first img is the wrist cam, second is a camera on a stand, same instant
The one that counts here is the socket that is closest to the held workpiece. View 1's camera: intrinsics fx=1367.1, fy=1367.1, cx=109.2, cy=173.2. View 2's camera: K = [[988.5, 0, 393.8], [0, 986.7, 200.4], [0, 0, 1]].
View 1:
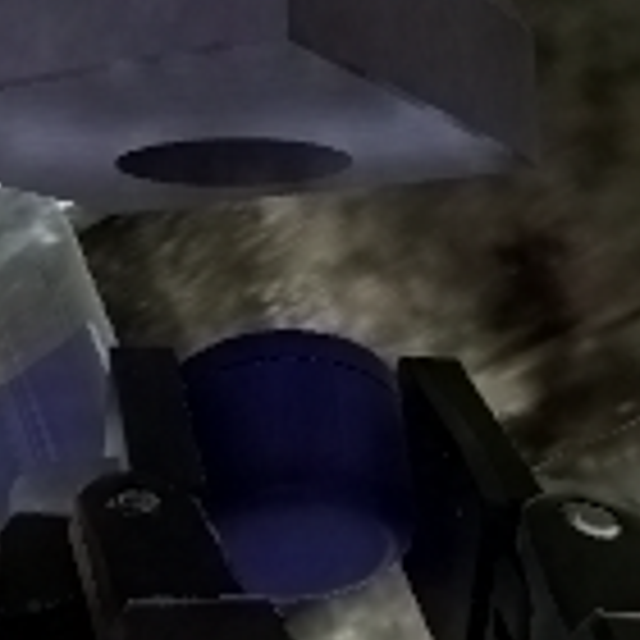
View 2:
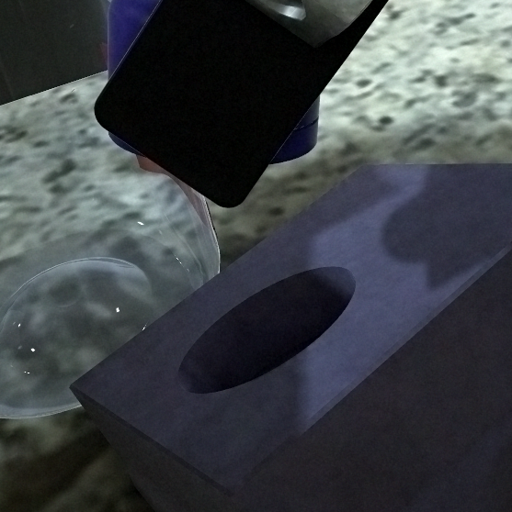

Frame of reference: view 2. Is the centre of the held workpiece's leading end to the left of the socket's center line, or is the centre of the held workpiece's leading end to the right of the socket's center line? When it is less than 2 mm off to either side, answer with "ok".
Right
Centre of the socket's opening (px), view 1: (233,164)
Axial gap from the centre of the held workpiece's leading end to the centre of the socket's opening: 32 mm
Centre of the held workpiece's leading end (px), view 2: (214,136)
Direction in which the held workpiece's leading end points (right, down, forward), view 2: [-0.09, 0.94, 0.33]
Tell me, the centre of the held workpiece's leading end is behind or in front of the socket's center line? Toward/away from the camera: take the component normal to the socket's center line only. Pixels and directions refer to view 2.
In front
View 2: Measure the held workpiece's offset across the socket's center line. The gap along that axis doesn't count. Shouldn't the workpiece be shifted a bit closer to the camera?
No
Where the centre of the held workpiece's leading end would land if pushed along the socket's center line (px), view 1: (274,149)
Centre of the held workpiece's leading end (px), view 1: (278,399)
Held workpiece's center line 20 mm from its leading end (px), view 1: (291,547)
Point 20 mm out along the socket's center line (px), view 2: (201,222)
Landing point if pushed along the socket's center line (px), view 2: (320,311)
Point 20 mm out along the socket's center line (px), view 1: (234,312)
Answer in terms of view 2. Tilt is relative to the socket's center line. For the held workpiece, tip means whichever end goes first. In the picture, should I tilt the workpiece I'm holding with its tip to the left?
No
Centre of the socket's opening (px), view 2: (266,326)
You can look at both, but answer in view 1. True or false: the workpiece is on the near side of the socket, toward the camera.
True
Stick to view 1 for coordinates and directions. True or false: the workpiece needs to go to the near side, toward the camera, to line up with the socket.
False
